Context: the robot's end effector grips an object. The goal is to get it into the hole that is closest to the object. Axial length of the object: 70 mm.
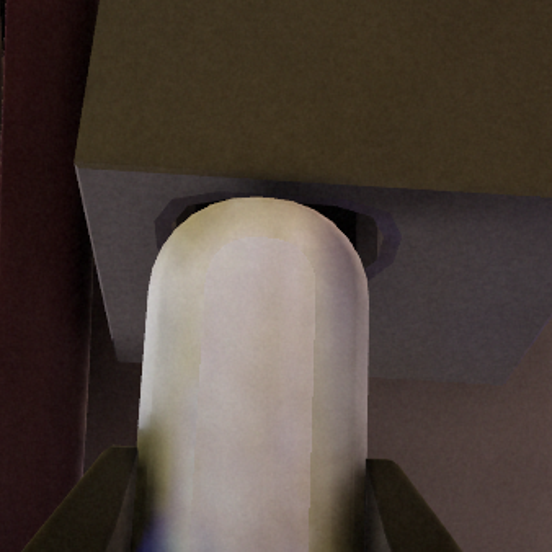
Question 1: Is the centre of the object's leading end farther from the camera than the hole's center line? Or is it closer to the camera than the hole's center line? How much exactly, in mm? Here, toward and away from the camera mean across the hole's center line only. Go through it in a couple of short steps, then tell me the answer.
Leading end at (262, 204), hole at (276, 242)
Gap along the axis ≈ 3.1 mm
Pushed straight in, it lands at (263, 180)
Its miss has a component of 61.3 px closer to the camera
Scale that way ≈ 4.17 px/mm
Offset = 61.3 / 4.17 = 14.7 mm
Answer: 14.7 mm closer
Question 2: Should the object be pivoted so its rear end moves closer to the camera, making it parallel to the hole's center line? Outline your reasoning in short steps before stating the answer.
If it were straight, the object would be seen about 60° from end-on
It's seen about 73° from end-on
Its rear end leans 73 - 60 = 13° farther from the camera, so its leading end points closer to the camera
Answer: Yes
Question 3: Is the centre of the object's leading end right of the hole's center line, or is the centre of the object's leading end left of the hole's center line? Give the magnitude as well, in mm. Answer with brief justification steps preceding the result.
Leading end at (262, 204), hole at (276, 242)
Gap along the axis ≈ 3.1 mm
Pushed straight in, it lands at (263, 180)
Its miss has a component of 16.0 px left
Scale that way ≈ 8.58 px/mm
Offset = 16.0 / 8.58 = 1.9 mm
Answer: 1.9 mm left
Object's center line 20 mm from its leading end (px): (254, 389)
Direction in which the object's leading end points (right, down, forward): [0.05, -0.96, 0.29]
